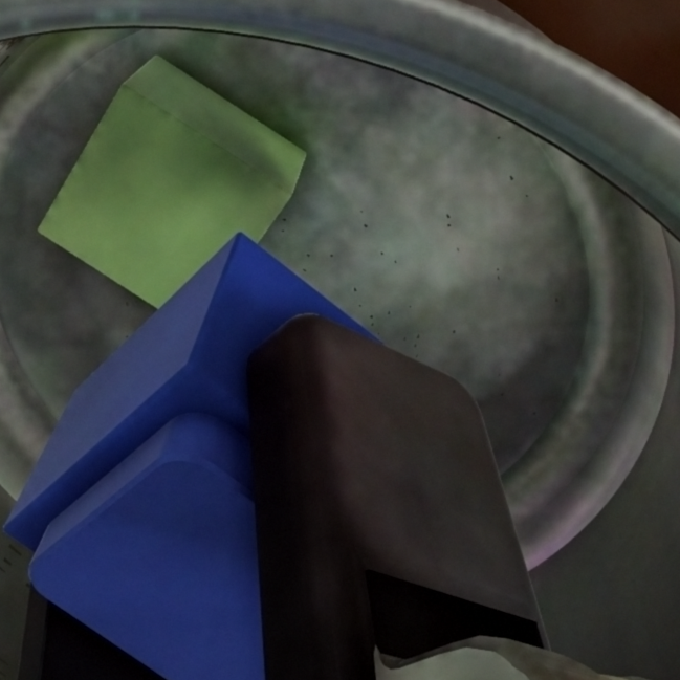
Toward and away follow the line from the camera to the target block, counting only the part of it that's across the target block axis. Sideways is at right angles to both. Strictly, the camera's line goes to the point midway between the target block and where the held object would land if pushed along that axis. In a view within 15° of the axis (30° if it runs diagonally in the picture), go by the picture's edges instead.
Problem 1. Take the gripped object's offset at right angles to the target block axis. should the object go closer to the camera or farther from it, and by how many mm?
farther from the camera, 11.0 mm
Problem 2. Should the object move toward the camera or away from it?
away
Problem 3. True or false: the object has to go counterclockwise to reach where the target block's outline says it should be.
True.
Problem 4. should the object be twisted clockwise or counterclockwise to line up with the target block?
counterclockwise
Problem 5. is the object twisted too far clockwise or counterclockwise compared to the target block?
clockwise
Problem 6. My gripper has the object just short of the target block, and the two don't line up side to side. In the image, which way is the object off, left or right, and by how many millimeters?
Right, 22.6 mm
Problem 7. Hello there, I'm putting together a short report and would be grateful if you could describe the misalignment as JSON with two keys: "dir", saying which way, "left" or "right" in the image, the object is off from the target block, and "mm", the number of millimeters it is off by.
{"dir": "right", "mm": 22.6}
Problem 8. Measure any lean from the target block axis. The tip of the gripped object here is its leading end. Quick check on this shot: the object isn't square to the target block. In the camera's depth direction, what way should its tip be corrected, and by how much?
Away from the camera, 8°
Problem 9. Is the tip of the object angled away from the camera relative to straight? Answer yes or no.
no
